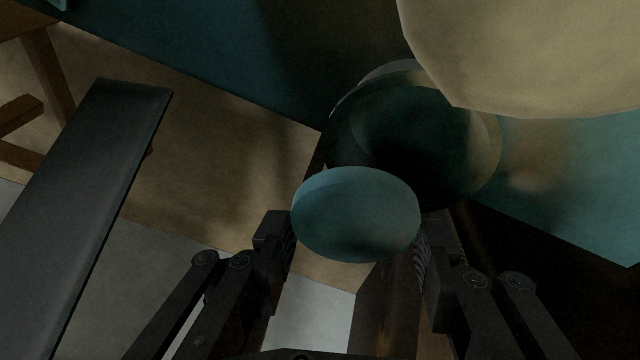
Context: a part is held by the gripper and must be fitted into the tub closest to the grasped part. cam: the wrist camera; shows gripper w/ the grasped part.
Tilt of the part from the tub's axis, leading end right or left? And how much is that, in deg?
7° left
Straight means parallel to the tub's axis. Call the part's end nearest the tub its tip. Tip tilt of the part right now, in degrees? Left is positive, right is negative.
+7°
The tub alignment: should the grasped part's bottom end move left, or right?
right
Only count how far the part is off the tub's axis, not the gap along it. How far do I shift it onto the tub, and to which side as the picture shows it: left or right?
16.2 mm to the right
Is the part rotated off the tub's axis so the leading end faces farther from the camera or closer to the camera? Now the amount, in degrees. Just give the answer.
2° closer
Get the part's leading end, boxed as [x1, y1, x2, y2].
[295, 163, 416, 240]
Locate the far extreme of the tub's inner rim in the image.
[394, 207]
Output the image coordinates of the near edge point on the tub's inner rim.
[418, 85]
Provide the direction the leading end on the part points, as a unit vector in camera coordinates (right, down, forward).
[0.11, -0.71, 0.70]
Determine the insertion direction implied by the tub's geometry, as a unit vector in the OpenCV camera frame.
[0.24, -0.67, 0.70]
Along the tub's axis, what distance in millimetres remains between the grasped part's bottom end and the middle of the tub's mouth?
32.6 mm
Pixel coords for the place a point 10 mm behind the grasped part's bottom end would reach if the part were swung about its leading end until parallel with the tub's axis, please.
[349, 229]
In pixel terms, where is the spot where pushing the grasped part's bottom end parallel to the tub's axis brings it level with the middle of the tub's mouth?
[366, 152]
